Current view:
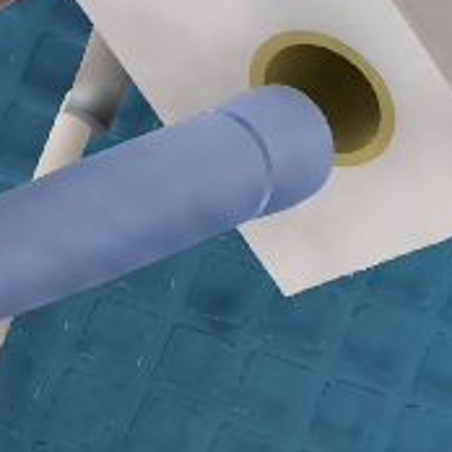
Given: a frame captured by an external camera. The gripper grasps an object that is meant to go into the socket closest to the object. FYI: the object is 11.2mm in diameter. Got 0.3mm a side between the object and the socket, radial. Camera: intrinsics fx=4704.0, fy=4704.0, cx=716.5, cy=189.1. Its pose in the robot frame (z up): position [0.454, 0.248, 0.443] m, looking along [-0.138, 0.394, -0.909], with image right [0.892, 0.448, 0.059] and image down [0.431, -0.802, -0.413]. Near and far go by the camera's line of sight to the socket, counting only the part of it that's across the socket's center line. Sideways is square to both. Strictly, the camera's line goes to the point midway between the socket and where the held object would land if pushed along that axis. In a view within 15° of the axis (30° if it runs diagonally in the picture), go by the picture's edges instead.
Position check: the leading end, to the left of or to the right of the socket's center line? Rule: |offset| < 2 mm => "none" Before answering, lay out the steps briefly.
Leading end at [290, 139], socket at [322, 99]
Gap along the axis ≈ 6.5 mm
Pushed straight in, it lands at [323, 100]
Its miss has a component of 2.0 px to the right
Scale that way ≈ 11.06 px/mm
Offset = 2.0 / 11.06 = 0.2 mm
Answer: none
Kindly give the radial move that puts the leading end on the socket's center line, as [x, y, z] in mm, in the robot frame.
[-0.1, 0.1, 0.1]
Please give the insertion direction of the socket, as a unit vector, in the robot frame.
[0.00, 0.91, -0.43]
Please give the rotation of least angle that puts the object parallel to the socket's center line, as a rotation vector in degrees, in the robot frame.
[15, 5, 11]
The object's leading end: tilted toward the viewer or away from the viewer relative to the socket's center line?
away
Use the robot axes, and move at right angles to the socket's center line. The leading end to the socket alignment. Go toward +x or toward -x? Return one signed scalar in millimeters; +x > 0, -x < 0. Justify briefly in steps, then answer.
Move to the right ≈ -0.2 mm, along [0.95, -0.13, -0.29]
Move away from the viewer ≈ -0.1 mm, along [-0.32, -0.40, -0.86]
x: -0.2 × 0.95 + -0.1 × -0.32 = -0.2 mm
Answer: -0.2
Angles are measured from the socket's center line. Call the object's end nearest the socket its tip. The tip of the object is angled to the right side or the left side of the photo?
It is angled to the right side.
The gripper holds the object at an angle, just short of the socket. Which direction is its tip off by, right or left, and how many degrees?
Right, 17 degrees
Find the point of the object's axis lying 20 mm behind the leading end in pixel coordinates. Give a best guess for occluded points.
[161, 193]
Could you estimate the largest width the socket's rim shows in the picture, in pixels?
130
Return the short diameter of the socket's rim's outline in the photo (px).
93
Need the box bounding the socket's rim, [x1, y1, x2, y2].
[263, 43, 380, 153]
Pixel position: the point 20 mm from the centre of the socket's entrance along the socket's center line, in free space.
[220, 221]
